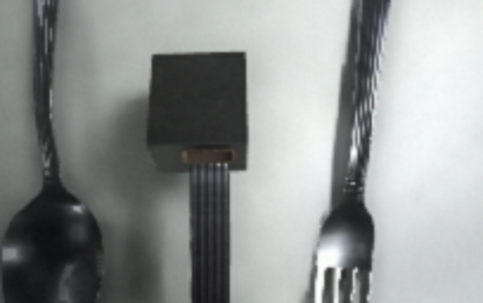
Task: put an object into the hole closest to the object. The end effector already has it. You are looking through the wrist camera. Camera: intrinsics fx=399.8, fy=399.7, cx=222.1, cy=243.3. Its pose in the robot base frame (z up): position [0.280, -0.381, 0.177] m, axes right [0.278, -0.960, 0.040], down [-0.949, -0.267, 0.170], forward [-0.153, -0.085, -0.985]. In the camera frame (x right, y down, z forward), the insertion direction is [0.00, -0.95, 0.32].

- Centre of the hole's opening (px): (208, 156)
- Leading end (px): (209, 162)
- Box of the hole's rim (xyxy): [183, 150, 232, 163]
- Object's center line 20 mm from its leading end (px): (209, 226)
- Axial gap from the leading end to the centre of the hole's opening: 2.0 mm
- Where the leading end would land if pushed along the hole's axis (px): (209, 156)
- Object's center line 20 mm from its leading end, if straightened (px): (208, 223)
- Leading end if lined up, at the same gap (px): (208, 162)
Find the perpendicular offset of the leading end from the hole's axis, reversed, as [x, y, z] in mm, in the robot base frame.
[-0.1, 0.2, -0.1]
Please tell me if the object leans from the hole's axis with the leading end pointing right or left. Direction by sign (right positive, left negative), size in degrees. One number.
-0.6
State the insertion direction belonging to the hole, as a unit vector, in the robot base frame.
[0.85, 0.23, -0.48]
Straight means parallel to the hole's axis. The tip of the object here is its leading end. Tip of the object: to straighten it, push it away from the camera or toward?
Away
